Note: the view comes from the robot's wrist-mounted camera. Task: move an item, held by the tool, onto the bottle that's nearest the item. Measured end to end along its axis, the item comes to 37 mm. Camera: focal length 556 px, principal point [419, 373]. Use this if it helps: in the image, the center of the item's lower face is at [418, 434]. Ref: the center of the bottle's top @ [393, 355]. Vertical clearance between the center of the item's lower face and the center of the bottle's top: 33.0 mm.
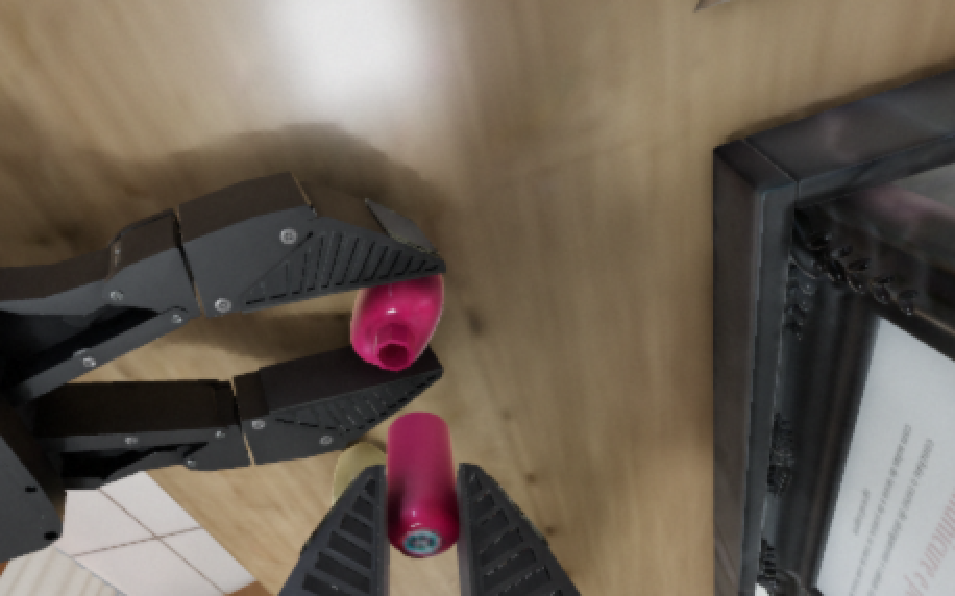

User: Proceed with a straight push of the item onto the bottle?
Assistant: No. Swing the item's tail end 6 deg away from the viewer, pivoting on its leading end. Move the item 7.8 mm to the left and 1.2 mm toward the viewer. Then push it straight on.
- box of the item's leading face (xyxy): [387, 410, 450, 457]
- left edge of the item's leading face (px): [386, 435]
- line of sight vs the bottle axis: 40 deg
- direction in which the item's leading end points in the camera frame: [-0.03, -0.58, 0.81]
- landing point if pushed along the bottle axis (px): [417, 358]
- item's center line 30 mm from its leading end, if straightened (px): [420, 528]
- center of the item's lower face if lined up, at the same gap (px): [391, 431]
